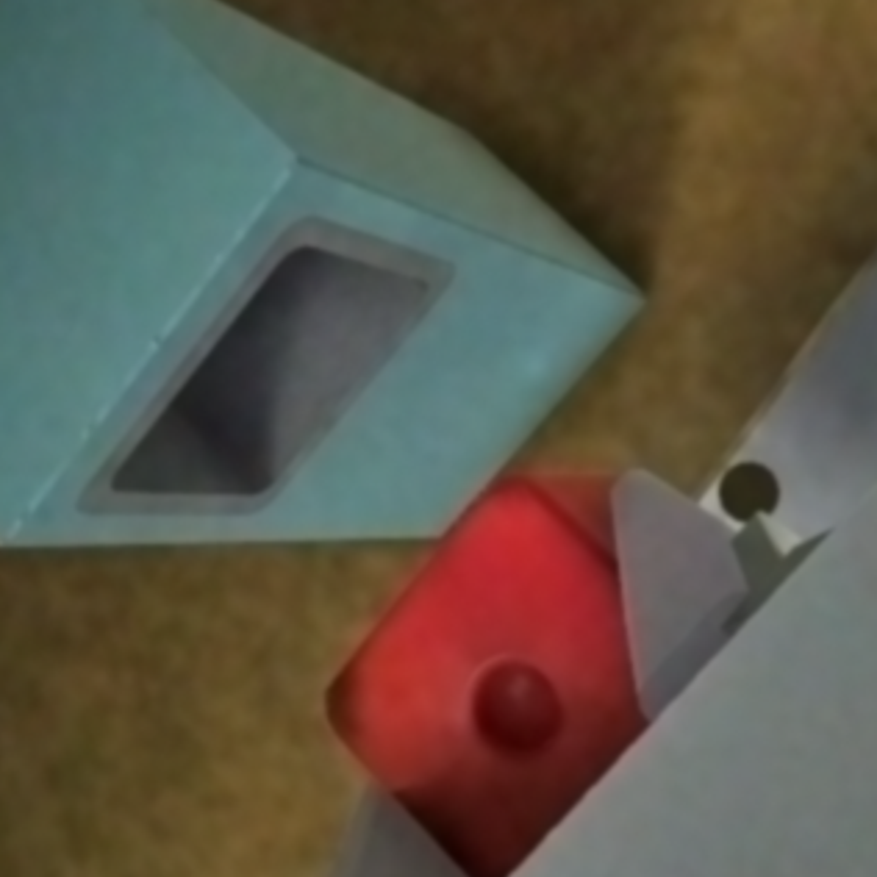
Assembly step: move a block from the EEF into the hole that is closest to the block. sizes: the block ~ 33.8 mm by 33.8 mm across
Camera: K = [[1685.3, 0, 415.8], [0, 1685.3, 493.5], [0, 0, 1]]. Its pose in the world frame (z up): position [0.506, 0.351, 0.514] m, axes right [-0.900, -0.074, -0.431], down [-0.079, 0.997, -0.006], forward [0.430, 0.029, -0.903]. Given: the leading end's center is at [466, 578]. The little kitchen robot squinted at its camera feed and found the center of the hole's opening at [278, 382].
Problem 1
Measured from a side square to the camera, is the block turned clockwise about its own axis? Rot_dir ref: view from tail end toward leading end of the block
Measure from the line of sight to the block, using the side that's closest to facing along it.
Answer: no
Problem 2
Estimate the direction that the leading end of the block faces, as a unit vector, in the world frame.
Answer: [0.79, -0.61, 0.00]
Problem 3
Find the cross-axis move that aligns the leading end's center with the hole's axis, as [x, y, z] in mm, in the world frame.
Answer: [0.0, 0.0, 0.0]
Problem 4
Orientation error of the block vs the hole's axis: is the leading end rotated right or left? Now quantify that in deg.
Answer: 1° left
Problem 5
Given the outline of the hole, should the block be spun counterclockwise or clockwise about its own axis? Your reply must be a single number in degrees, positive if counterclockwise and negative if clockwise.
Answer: -2
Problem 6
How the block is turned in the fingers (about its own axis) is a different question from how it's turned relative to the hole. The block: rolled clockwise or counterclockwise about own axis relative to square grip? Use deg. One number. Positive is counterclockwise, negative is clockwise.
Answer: 5
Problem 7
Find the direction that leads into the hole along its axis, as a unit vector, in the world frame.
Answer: [0.78, -0.62, 0.00]
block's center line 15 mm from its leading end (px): [564, 676]
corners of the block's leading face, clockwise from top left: [499, 462], [614, 464], [439, 671], [301, 706]
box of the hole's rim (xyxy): [100, 241, 436, 495]
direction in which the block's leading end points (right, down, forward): [-0.67, -0.67, 0.32]
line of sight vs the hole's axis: 65°
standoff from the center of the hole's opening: 32.0 mm
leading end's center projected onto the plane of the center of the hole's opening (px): [278, 382]
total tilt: 1°
